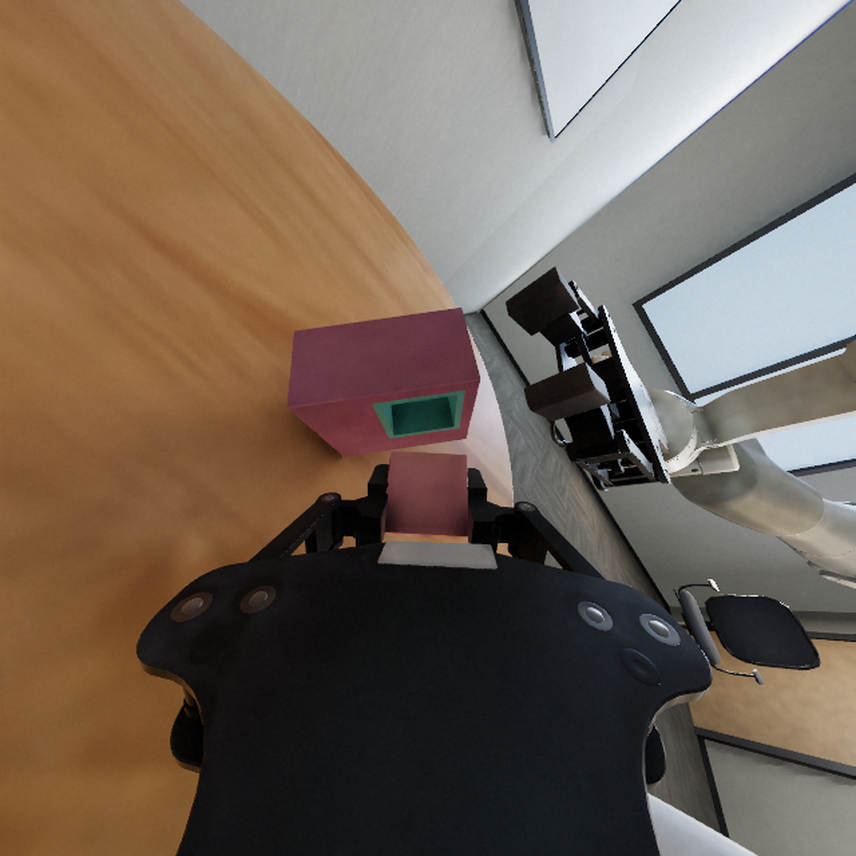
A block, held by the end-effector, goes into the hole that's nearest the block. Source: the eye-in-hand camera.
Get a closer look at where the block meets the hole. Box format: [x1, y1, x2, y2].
[310, 370, 530, 590]
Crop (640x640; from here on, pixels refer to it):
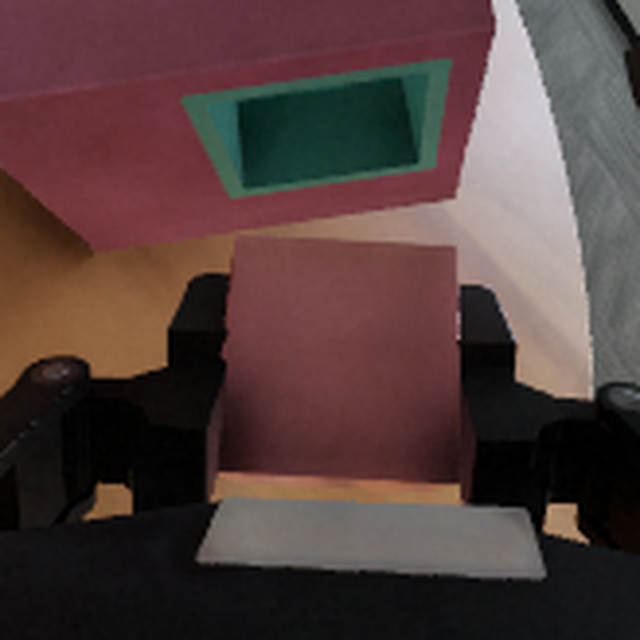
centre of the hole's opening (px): [325, 138]
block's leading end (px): [343, 271]
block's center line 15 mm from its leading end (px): [339, 371]
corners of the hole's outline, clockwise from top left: [206, 104], [429, 72], [419, 164], [244, 190]
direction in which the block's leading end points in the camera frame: [0.04, -0.91, 0.42]
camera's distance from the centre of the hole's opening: 12.3 cm
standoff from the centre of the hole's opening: 22.0 mm
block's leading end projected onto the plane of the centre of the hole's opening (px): [325, 143]
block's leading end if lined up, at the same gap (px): [344, 267]

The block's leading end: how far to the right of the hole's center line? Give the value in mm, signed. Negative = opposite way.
-0.2

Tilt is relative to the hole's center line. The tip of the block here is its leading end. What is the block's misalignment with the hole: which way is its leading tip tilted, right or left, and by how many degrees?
Right, 10 degrees

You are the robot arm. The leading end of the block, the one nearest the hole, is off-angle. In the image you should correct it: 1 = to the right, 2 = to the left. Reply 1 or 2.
2

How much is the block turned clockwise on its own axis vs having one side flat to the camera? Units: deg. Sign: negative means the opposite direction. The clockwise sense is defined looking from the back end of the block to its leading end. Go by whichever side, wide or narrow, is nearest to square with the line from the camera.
1
